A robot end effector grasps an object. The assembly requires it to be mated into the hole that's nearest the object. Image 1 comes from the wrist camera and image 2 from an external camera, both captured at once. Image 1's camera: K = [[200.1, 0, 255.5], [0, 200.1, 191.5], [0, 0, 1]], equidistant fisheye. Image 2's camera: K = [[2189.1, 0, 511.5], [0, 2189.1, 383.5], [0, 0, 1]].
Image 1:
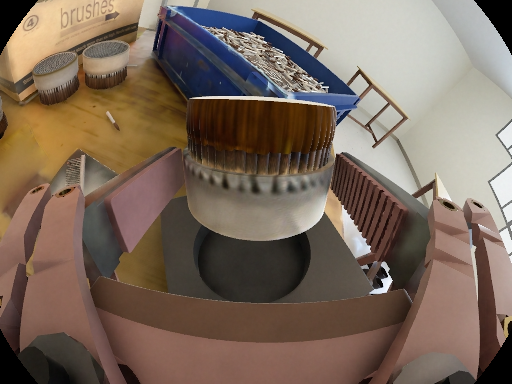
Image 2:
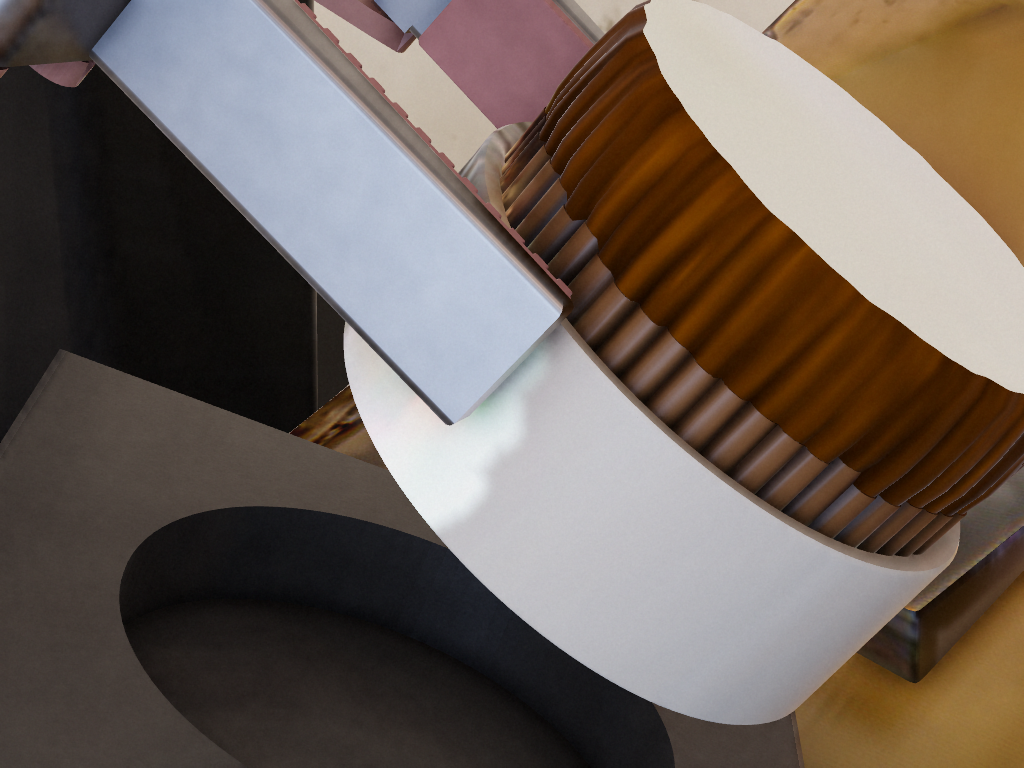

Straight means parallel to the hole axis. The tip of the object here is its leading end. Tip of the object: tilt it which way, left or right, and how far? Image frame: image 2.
17° to the right

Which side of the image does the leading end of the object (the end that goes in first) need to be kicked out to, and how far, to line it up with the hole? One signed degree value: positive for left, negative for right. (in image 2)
-17°

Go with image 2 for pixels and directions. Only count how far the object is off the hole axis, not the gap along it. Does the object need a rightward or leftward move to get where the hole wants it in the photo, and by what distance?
Leftward, 13.3 mm

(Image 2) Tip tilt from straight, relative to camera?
4° away from the camera.

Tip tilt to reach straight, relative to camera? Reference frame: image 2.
4° toward the camera.

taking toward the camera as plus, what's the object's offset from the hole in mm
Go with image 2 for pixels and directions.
+3.6 mm

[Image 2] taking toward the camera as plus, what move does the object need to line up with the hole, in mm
-3.6 mm
